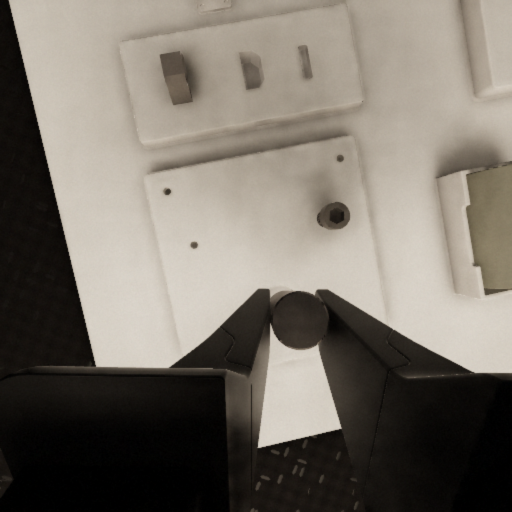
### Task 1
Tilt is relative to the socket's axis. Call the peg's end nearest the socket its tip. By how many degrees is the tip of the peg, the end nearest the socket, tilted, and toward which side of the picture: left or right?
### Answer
3.8° to the right
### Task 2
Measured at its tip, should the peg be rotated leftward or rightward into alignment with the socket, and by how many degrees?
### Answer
Leftward, 3.8°
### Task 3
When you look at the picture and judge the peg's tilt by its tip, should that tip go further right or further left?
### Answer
The tip should go further left.
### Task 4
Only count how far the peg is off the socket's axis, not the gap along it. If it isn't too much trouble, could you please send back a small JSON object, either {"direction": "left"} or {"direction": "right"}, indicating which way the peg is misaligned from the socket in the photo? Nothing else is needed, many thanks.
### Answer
{"direction": "left"}
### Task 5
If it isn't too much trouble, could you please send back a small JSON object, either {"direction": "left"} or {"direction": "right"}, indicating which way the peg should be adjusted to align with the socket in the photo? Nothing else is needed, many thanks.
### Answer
{"direction": "right"}
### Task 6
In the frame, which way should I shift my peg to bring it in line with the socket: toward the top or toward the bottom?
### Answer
bottom
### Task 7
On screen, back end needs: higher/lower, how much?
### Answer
Lower, 8.9°
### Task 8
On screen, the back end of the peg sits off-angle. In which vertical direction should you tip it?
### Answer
Down
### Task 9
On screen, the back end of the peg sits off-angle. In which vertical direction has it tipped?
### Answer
Up
